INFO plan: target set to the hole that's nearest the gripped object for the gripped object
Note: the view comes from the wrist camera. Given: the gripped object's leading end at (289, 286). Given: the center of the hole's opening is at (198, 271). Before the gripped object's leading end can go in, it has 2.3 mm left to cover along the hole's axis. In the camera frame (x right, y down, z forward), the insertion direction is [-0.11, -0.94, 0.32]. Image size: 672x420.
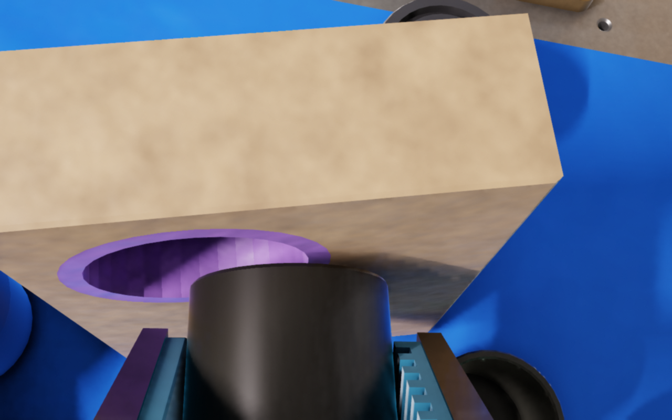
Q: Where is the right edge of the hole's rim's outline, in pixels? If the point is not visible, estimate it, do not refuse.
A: (308, 262)

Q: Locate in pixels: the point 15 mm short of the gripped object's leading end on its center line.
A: (290, 389)

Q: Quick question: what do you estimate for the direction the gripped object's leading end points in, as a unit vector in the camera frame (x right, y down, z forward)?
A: [-0.03, -0.95, 0.31]

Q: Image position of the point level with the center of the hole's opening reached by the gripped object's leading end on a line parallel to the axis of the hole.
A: (288, 271)

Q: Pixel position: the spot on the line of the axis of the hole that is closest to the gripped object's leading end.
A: (199, 286)

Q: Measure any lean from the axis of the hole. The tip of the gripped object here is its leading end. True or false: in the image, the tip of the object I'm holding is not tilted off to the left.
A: True

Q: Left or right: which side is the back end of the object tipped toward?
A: Left

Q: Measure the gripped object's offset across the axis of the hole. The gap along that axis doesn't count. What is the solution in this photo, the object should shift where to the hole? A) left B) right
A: A

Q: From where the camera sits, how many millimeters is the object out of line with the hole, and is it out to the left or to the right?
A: 12.9 mm, to the right

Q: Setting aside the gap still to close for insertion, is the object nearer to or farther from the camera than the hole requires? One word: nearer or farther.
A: farther

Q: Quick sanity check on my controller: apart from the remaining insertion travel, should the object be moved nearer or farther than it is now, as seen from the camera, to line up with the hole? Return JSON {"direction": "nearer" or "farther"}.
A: {"direction": "nearer"}

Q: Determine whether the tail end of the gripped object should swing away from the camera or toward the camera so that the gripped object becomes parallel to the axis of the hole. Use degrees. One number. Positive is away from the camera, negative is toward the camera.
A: -1.2

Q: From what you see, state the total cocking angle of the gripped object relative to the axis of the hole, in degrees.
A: 4.7 degrees
